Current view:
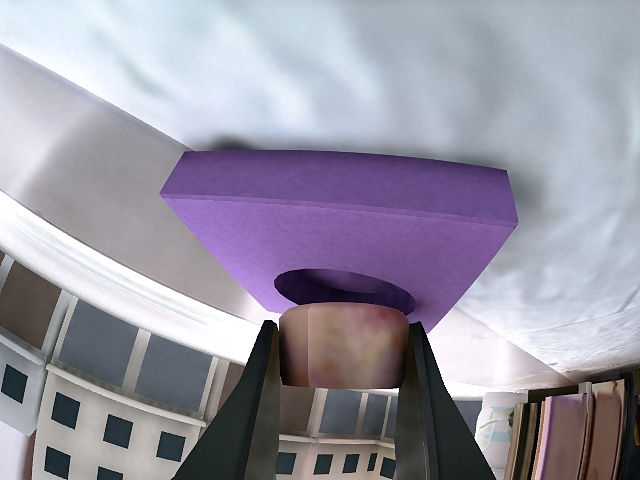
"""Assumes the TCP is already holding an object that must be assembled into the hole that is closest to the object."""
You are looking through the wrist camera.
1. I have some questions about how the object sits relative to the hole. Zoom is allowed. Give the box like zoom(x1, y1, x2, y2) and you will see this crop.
zoom(280, 220, 530, 470)
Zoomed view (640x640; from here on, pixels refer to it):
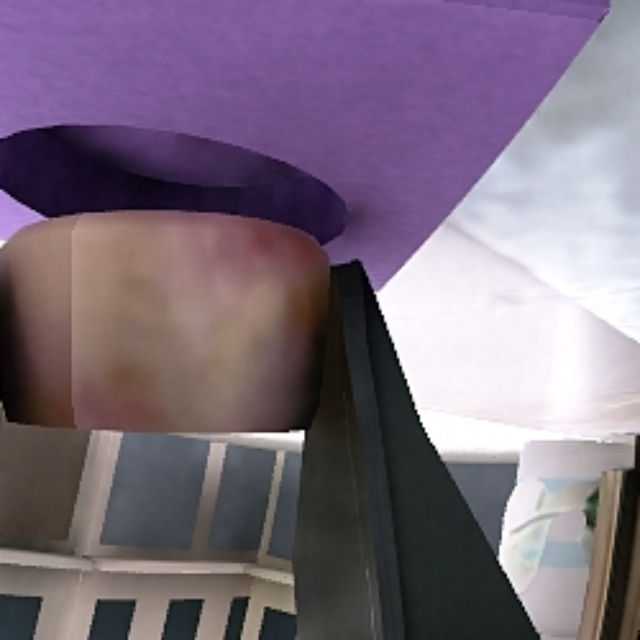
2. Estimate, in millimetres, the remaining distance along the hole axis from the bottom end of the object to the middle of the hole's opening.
5.1 mm
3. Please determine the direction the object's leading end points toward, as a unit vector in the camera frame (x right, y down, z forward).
[0.05, -0.88, 0.47]
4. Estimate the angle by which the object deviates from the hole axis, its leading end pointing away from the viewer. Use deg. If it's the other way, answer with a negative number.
-1
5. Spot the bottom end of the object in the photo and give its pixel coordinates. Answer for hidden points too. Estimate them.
(164, 253)
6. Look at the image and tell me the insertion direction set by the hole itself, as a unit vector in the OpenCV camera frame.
[0.20, -0.85, 0.48]
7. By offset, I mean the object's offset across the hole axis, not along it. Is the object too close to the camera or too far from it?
Too far
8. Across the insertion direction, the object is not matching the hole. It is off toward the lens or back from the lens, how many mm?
Back from the lens, 10.5 mm.
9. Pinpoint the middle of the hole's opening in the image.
(164, 204)
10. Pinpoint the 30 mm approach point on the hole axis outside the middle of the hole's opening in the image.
(128, 392)
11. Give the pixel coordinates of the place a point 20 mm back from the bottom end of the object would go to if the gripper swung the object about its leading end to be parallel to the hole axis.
(142, 368)
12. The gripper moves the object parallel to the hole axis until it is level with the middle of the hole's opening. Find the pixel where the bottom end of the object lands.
(169, 225)
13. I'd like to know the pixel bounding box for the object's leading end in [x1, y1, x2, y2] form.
[4, 208, 325, 282]
